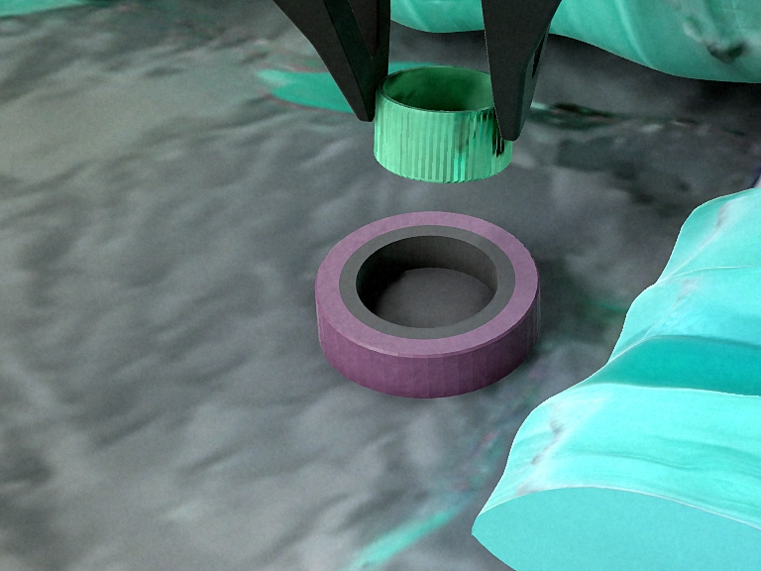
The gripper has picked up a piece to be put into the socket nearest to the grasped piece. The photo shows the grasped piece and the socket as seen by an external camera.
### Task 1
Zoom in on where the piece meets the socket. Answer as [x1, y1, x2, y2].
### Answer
[310, 0, 680, 370]
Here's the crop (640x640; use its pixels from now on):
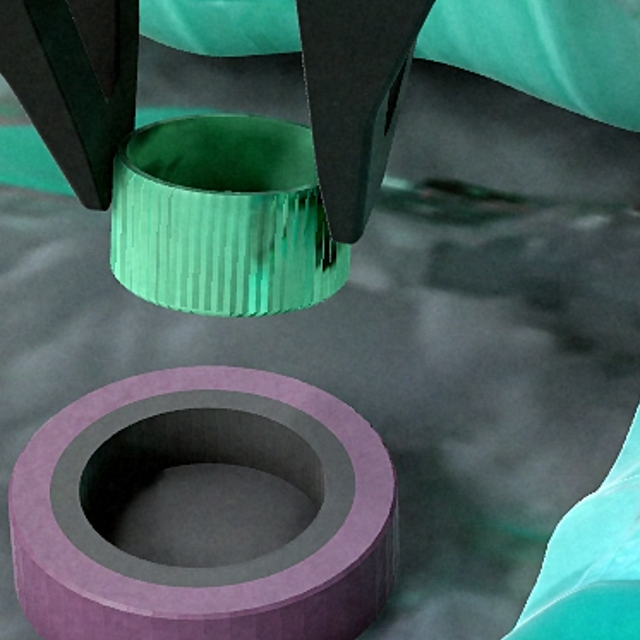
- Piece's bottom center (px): [229, 274]
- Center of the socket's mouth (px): [202, 486]
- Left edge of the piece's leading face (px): [110, 271]
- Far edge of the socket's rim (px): [199, 407]
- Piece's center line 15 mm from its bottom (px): [233, 167]
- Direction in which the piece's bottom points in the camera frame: [-0.02, 0.91, 0.42]
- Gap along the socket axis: 37.5 mm
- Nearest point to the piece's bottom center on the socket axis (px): [192, 270]
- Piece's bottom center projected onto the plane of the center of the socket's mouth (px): [238, 490]

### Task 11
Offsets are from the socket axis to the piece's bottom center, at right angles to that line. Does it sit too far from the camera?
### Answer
No.

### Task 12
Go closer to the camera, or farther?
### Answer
Farther.

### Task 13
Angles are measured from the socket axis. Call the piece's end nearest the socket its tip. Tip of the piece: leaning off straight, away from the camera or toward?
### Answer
Toward

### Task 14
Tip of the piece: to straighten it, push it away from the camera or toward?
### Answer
Away

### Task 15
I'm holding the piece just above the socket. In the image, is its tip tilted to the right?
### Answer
No
